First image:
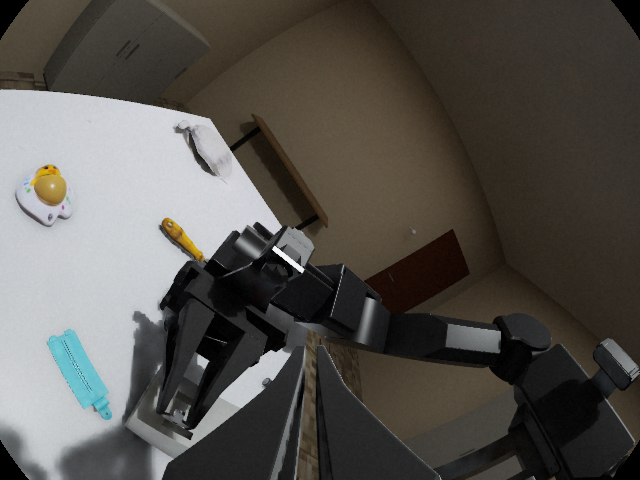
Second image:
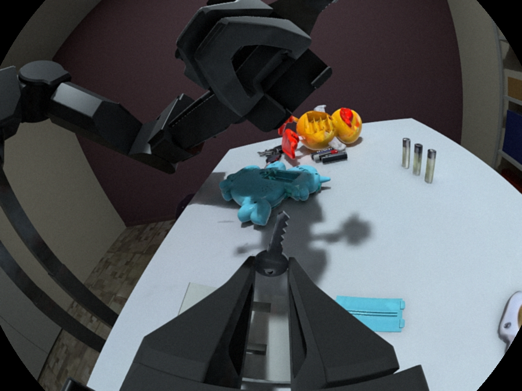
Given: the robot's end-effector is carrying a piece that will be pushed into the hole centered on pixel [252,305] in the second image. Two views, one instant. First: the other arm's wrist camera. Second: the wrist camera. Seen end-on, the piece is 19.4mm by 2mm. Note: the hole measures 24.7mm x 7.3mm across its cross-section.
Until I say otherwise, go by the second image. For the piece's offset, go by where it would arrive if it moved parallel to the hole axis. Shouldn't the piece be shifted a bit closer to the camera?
Yes
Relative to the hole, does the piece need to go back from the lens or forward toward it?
Forward toward the lens, 8.0 mm.
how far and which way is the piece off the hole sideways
8.0 mm right
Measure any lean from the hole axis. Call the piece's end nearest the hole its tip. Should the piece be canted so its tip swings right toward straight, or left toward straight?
Right
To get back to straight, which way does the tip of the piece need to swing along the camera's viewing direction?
Away from the camera
